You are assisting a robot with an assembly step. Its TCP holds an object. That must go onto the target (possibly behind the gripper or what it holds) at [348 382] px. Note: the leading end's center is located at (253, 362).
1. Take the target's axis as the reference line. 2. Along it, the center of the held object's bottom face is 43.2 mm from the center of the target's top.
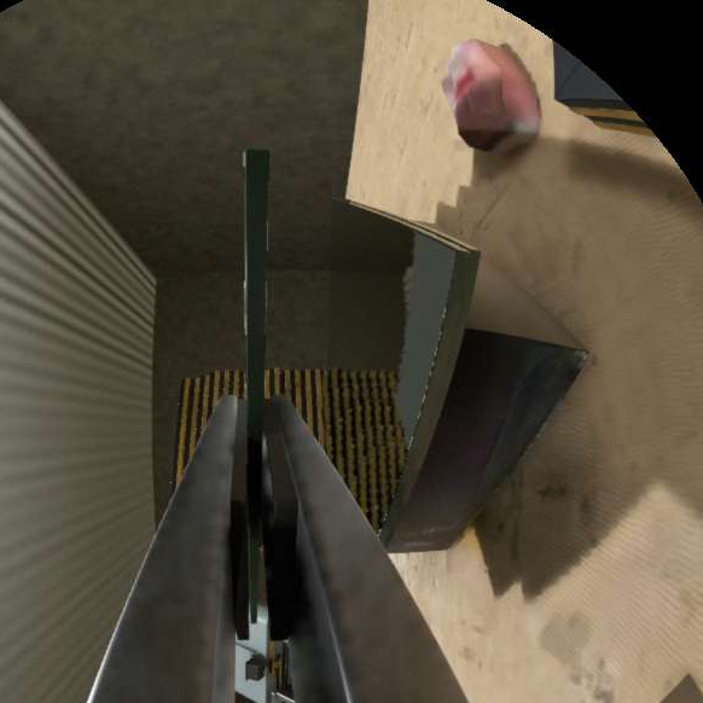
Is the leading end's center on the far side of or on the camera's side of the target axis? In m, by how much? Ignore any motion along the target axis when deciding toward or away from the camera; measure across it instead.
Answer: Can't tell exactly from this view: probably between 0.0240 m to the camera's side and 0.0110 m to the camera's side. I'd look again from closer, or from another side.
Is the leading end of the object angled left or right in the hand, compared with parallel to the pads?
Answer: Right
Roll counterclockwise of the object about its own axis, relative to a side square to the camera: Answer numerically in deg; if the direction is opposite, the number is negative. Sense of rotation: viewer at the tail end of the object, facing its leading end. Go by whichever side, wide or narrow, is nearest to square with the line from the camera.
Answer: -31
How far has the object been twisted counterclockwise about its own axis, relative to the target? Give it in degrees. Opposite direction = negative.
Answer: -3
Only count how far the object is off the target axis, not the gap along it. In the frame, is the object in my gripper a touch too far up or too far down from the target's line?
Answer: up
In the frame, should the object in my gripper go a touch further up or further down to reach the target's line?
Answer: down
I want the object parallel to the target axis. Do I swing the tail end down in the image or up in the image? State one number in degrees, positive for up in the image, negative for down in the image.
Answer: -1
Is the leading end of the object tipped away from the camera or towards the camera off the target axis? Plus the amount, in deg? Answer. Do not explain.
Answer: Away, 5°
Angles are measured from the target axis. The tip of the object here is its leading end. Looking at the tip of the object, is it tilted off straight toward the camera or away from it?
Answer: Away
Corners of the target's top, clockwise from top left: (331, 197), (457, 248), (344, 616), (321, 414)
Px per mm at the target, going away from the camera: 0.4
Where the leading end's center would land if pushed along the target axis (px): (357, 363)
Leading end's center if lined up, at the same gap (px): (256, 381)
